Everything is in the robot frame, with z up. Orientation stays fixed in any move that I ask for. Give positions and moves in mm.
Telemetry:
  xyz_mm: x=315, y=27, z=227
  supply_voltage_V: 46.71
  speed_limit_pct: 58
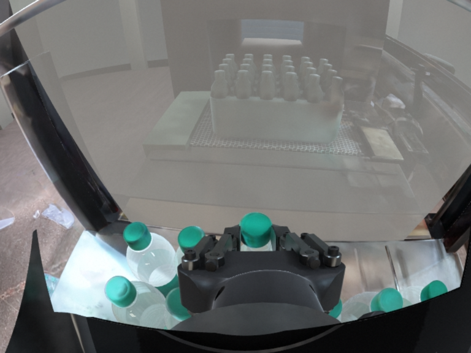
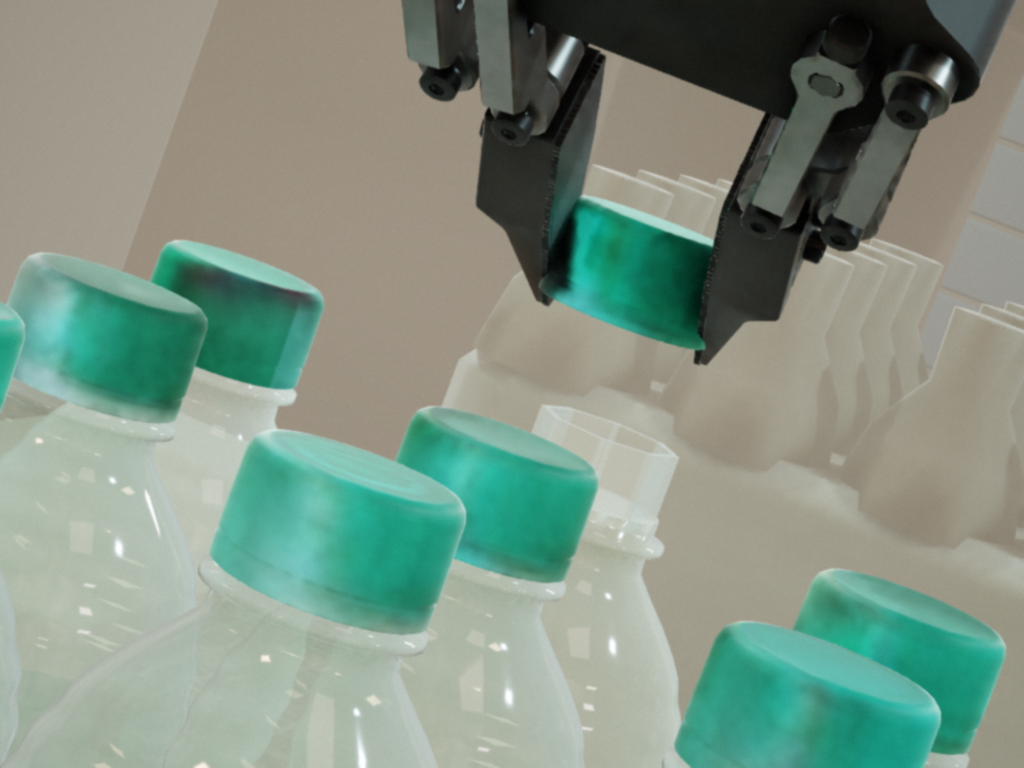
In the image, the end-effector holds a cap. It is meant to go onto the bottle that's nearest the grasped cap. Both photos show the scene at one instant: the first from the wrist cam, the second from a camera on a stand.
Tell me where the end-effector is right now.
x=315, y=27, z=227

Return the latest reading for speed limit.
58%

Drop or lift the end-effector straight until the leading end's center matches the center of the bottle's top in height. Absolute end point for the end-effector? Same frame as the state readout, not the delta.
x=315, y=27, z=208
